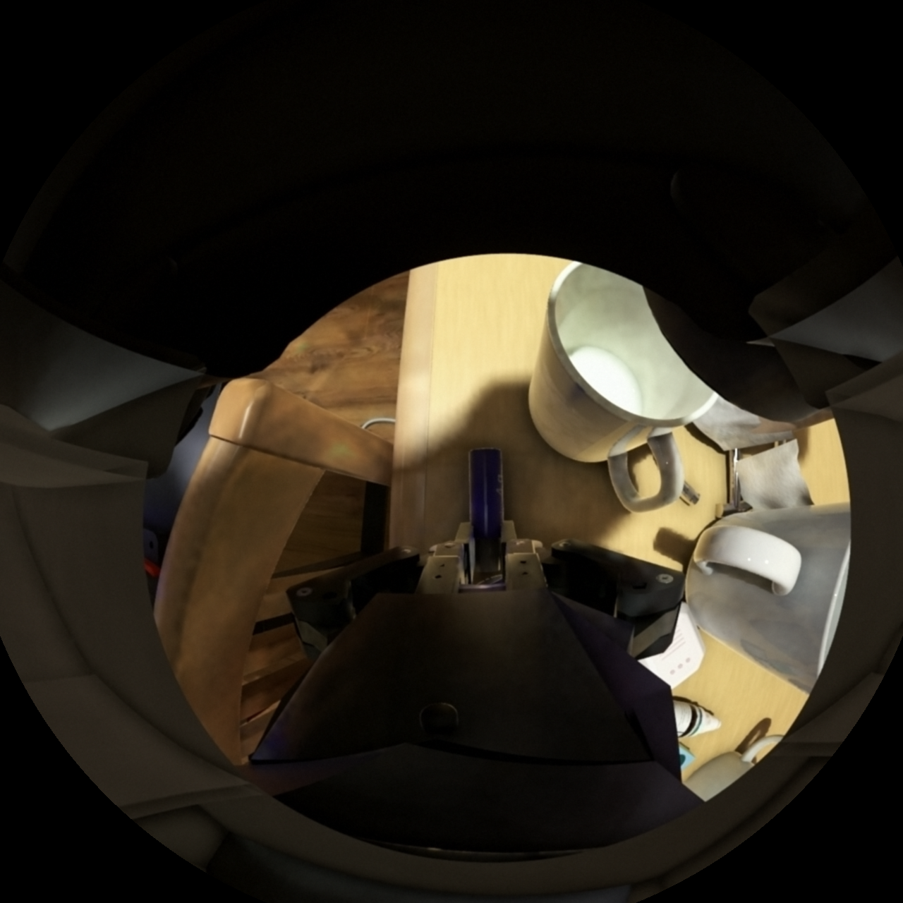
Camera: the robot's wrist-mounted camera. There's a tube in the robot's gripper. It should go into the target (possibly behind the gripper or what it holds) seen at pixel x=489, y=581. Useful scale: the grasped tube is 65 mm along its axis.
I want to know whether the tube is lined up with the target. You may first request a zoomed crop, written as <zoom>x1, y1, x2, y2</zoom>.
<zoom>430, 490, 560, 620</zoom>
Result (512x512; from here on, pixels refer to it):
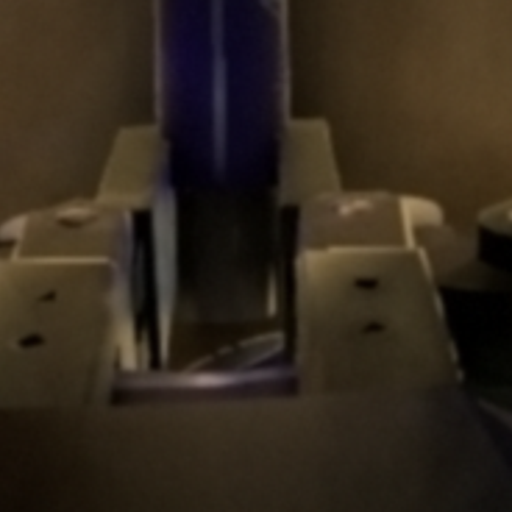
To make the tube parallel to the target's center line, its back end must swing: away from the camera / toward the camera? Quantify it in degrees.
Away, 1.1 degrees
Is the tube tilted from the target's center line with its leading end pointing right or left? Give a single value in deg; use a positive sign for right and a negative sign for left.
-20.7
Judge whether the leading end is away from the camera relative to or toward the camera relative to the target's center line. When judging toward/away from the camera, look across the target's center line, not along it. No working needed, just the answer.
Toward
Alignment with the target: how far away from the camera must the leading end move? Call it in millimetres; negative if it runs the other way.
5.8
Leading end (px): (226,315)
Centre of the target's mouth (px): (234,358)
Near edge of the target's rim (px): (237,368)
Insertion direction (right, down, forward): [0.36, 0.91, -0.20]
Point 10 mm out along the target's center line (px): (208,294)
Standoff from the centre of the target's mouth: 7.3 mm
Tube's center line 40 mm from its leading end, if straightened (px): (119,46)
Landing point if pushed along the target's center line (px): (245,362)
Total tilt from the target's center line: 20.7 degrees
